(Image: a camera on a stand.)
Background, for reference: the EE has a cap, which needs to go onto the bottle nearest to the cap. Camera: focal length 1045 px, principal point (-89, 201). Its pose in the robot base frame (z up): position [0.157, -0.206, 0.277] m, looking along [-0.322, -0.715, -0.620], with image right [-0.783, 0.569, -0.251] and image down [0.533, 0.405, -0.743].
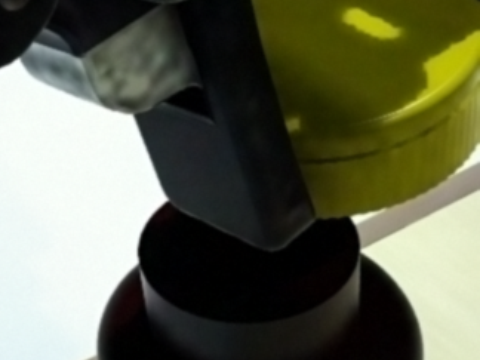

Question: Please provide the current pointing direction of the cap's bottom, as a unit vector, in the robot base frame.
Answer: [-0.10, -0.01, -1.00]
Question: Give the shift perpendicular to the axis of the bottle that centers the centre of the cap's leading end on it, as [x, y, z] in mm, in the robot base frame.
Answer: [11.7, -5.3, 0.0]
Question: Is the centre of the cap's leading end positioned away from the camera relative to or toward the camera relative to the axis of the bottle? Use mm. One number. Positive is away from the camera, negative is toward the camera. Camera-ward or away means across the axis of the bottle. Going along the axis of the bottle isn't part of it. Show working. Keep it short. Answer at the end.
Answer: Bottom at (324, 114), bottle at (245, 244)
Gap along the axis ≈ 19.5 mm
Pushed straight on, it lands at (325, 217)
Its miss has a component of 25.0 px away from the camera
Scale that way ≈ 4.54 px/mm
Offset = 25.0 / 4.54 = 5.5 mm
Answer: +5.5
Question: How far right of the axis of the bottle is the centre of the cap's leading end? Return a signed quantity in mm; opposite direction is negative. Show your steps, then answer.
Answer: Bottom at (324, 114), bottle at (245, 244)
Gap along the axis ≈ 19.5 mm
Pushed straight on, it lands at (325, 217)
Its miss has a component of 81.5 px right
Scale that way ≈ 7.01 px/mm
Offset = 81.5 / 7.01 = 11.6 mm
Answer: +11.6
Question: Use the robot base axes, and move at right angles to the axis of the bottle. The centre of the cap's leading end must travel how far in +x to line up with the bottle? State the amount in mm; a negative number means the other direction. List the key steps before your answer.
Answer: Move right ≈ -11.6 mm, along [-0.65, 0.76, 0.00]
Move away from the camera ≈ -5.5 mm, along [-0.76, -0.65, 0.00]
x: -11.6 × -0.65 + -5.5 × -0.76 = 11.7 mm
Answer: +11.7
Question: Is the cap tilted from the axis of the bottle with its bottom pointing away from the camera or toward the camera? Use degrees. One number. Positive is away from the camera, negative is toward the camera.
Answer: +4
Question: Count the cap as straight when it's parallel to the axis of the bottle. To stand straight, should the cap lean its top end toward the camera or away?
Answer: away
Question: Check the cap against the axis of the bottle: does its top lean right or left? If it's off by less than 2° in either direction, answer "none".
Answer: left
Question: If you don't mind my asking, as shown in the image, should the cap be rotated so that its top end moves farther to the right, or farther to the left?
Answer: Its top end should move 3° farther to the right.
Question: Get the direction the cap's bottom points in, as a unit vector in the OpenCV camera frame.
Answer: [0.32, 0.69, 0.65]
